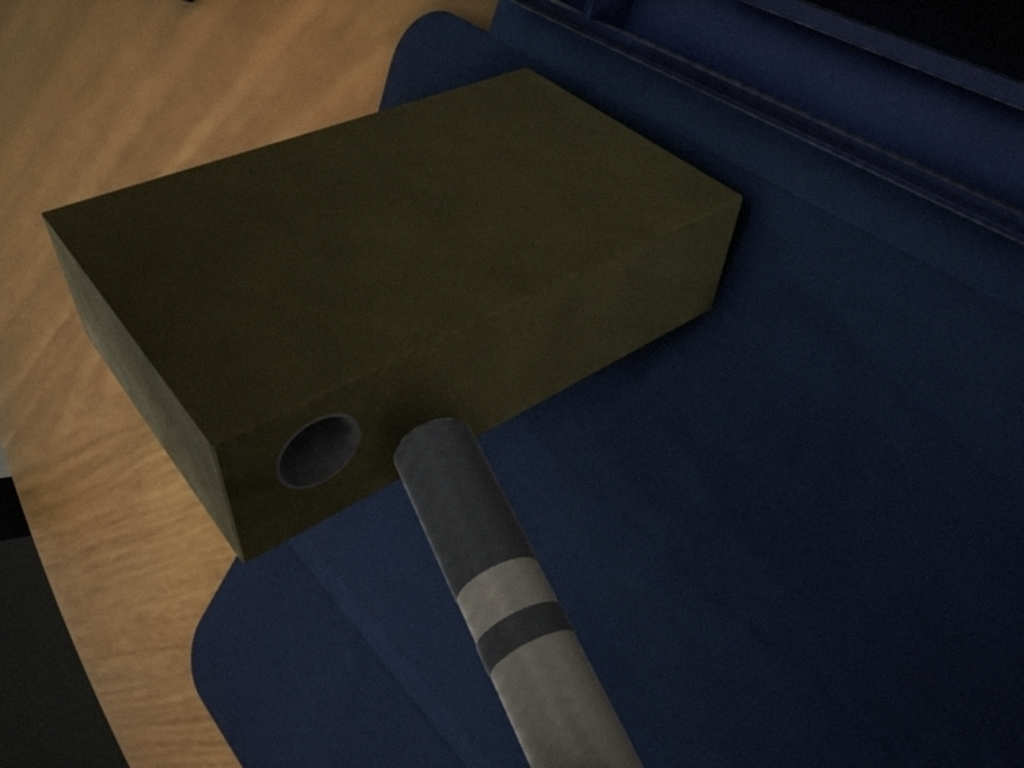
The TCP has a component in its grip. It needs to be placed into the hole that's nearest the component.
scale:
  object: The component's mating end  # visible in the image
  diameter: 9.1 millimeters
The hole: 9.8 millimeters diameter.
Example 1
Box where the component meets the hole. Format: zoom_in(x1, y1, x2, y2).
zoom_in(160, 240, 660, 740)
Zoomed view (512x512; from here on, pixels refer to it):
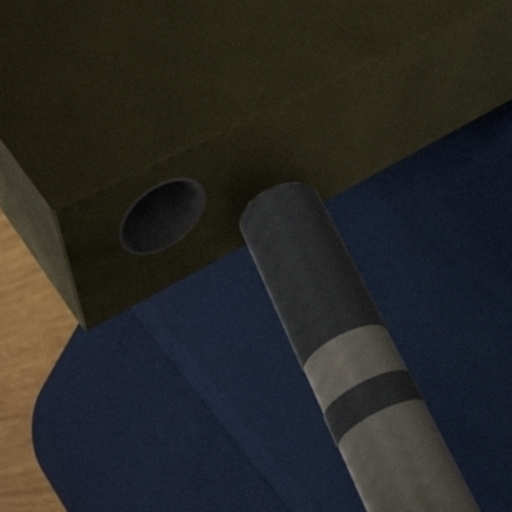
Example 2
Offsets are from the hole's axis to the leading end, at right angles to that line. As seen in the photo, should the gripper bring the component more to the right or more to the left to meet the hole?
It should bring it more to the left.
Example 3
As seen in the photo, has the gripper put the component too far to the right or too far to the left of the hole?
It has put it too far to the right.
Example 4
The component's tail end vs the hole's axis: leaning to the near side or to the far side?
far side
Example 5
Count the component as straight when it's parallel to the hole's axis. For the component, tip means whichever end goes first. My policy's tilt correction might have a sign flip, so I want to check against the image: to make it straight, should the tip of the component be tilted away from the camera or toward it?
The tip should be tilted away from the camera.
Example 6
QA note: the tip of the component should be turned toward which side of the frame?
Left
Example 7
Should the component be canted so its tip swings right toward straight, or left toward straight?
Left
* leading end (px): (277, 206)
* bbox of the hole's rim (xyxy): [122, 181, 201, 251]
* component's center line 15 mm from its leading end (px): (333, 323)
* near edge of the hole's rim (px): (142, 197)
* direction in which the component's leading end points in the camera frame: [-0.42, -0.74, 0.53]
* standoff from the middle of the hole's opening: 8.0 mm
